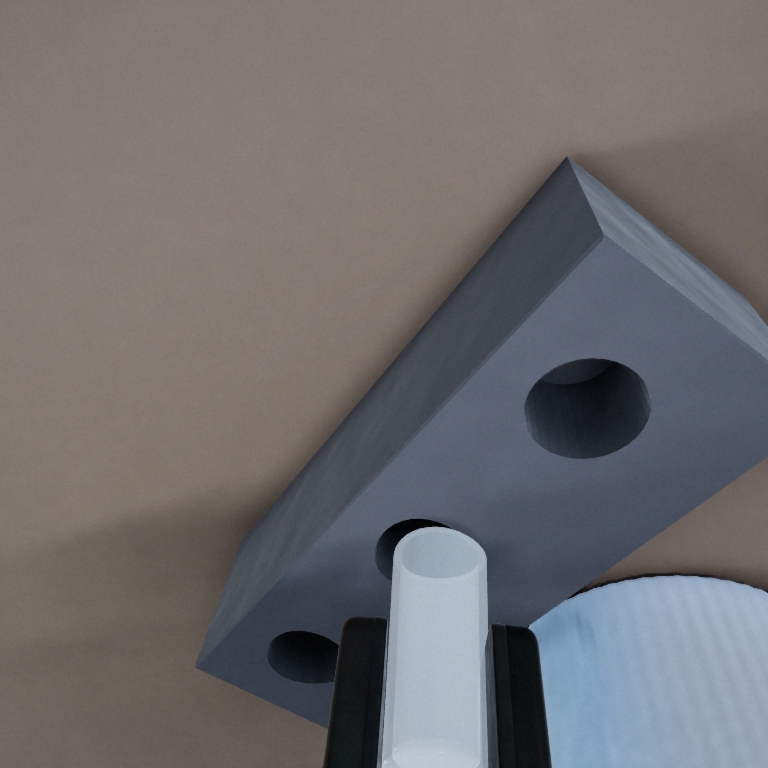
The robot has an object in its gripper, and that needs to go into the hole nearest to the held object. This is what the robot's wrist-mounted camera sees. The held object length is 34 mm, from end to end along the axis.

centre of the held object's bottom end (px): (438, 556)
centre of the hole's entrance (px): (423, 556)
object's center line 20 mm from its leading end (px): (436, 669)
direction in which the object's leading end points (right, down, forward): [0.08, -0.64, 0.76]
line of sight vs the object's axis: 55 degrees
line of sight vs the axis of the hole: 48 degrees
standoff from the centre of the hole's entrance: 2 mm
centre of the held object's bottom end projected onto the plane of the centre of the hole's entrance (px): (439, 547)
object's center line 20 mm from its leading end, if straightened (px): (434, 660)

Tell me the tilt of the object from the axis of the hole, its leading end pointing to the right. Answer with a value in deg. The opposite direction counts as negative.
-1

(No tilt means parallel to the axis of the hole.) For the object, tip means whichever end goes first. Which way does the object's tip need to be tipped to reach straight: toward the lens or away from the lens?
Away from the lens, by 7°.

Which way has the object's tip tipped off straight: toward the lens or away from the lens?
Toward the lens, by 7°.

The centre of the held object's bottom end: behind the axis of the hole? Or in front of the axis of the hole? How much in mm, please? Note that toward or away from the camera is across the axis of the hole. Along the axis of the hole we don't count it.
3 mm in front

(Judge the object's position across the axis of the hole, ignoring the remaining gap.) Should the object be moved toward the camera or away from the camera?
away from the camera
